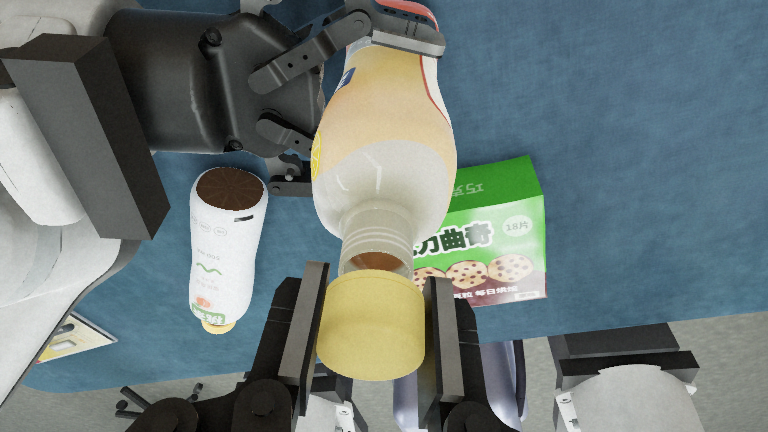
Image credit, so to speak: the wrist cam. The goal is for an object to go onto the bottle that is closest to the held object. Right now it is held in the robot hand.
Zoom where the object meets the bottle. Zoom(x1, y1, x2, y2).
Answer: zoom(270, 190, 490, 410)
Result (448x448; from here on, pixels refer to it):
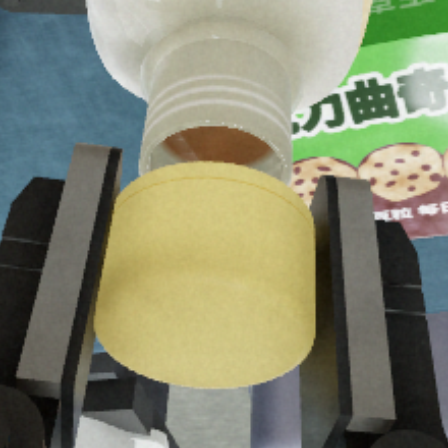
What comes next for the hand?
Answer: Move the object 5.0 mm to the far side. Then push it straight on.
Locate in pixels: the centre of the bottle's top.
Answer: (215, 172)
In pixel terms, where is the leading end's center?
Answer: (212, 226)
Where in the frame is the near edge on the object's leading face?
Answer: (216, 160)
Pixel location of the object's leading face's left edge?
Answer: (110, 218)
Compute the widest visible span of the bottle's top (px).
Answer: 154
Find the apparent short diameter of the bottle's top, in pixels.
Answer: 98
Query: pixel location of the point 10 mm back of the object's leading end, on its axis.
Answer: (207, 284)
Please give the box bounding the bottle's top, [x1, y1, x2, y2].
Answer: [138, 120, 291, 219]
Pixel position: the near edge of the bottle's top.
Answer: (219, 119)
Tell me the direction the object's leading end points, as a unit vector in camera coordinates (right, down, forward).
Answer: [0.05, -0.68, 0.73]
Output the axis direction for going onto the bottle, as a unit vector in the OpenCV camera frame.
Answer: [0.04, -0.68, 0.73]
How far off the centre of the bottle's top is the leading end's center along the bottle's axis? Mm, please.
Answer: 14.4 mm
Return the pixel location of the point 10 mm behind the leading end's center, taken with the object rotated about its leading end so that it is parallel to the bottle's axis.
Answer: (208, 284)
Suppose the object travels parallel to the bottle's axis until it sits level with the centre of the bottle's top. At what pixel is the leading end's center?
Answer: (217, 153)
